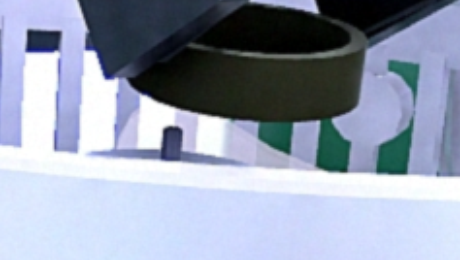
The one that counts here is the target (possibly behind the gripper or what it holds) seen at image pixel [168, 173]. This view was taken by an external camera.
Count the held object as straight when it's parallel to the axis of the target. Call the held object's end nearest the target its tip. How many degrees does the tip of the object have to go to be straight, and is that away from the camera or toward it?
7°, toward the camera
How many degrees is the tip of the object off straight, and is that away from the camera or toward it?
7°, away from the camera
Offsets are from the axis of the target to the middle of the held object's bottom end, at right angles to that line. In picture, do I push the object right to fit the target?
No
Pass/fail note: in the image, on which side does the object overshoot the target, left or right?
Right
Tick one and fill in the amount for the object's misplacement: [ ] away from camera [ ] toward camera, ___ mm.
Away from camera, 4.1 mm
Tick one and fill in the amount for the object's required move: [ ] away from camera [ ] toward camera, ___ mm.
Toward camera, 4.1 mm
